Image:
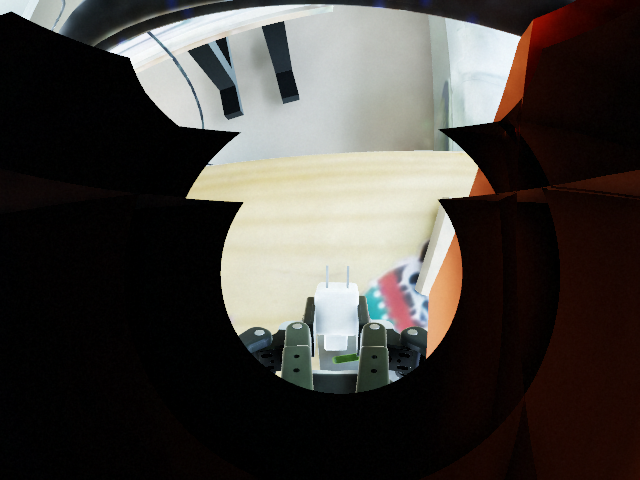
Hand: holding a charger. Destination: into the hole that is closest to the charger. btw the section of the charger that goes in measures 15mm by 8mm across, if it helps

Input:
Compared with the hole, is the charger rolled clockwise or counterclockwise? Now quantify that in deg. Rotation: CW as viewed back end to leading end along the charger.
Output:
7 deg clockwise
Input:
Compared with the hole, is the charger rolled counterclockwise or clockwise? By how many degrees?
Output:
7 deg clockwise
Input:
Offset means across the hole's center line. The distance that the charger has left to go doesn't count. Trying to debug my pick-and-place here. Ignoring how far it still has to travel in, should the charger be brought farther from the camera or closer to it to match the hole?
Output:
Closer
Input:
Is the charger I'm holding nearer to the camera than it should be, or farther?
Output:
It's farther than it should be.
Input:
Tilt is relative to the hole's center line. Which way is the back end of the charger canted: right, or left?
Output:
It's canted right.
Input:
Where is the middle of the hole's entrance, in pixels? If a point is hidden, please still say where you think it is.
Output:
[346, 358]
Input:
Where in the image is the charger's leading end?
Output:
[335, 348]
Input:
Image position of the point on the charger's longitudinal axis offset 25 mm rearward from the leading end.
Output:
[336, 314]
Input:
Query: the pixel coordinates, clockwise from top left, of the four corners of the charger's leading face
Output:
[324, 345], [346, 346], [346, 351], [323, 351]
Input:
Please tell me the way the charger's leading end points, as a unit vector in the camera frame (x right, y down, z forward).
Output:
[-0.01, 0.99, 0.12]
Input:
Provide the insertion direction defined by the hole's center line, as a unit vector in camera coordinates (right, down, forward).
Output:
[0.12, 0.99, 0.11]
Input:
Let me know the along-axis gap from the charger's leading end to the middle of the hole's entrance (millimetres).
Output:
4.7
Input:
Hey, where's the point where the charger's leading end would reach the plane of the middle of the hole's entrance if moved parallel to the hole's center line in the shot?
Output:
[336, 354]
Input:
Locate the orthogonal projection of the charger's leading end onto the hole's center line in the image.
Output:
[345, 352]
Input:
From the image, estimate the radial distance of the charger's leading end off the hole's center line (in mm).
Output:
9.3
